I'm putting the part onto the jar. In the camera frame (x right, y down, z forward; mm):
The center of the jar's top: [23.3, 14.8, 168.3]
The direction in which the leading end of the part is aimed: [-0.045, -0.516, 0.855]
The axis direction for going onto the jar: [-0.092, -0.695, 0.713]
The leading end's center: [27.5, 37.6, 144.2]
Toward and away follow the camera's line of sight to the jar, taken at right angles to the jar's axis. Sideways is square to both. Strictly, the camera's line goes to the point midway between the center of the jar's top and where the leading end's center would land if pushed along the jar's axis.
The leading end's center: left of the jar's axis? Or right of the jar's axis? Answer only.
Right
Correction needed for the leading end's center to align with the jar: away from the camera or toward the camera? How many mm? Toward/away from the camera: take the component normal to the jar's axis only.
0.2 mm away
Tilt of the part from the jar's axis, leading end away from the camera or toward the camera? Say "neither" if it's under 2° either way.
Away
